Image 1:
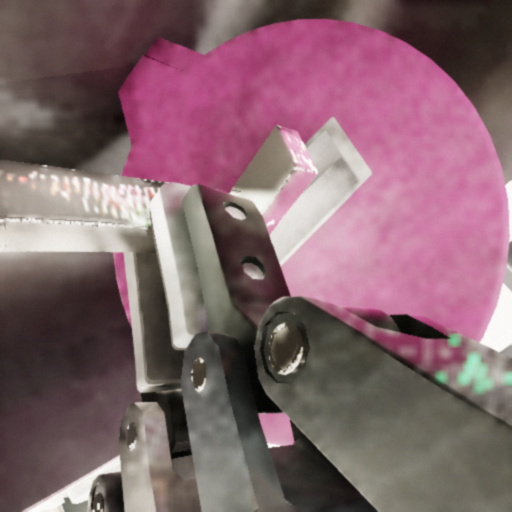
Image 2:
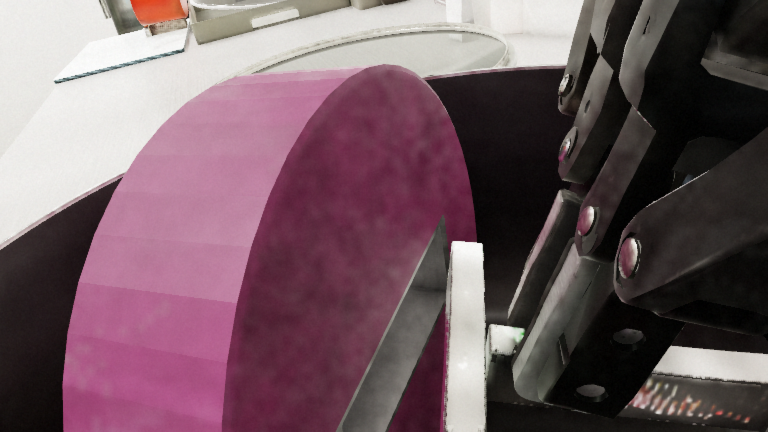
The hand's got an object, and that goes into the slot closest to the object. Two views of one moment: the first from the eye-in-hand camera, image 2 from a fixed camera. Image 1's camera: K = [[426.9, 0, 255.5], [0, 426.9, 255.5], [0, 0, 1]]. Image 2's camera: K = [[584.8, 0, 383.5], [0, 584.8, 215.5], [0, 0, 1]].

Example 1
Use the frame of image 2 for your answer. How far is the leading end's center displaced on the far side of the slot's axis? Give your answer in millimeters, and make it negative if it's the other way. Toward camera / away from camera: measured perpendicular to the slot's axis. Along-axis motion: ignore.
0.3

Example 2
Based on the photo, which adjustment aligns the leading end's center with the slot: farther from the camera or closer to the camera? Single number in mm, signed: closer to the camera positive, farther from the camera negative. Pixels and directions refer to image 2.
0.3

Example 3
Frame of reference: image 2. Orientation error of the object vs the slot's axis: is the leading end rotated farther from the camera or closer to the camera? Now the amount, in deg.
closer, 21 degrees

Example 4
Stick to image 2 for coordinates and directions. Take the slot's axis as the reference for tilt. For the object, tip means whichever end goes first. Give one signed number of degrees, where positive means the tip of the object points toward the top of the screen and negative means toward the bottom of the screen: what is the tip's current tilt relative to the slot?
-2
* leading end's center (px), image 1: [250, 234]
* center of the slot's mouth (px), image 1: [266, 234]
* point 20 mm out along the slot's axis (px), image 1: [231, 231]
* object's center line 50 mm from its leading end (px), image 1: [57, 224]
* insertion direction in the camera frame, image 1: [0.45, 0.00, 0.89]
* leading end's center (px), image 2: [444, 345]
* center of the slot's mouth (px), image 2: [404, 340]
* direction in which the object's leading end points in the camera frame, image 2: [-0.99, -0.09, 0.08]
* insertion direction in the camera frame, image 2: [-0.91, -0.04, 0.42]
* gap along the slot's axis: 9.5 mm
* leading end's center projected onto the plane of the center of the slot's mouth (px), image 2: [404, 339]
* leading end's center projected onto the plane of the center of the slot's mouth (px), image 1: [265, 235]

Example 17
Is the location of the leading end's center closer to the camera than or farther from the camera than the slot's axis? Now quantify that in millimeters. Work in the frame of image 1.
farther, 0.3 mm

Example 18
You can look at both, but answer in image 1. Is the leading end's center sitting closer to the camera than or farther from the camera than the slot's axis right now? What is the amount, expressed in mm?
farther, 0.3 mm
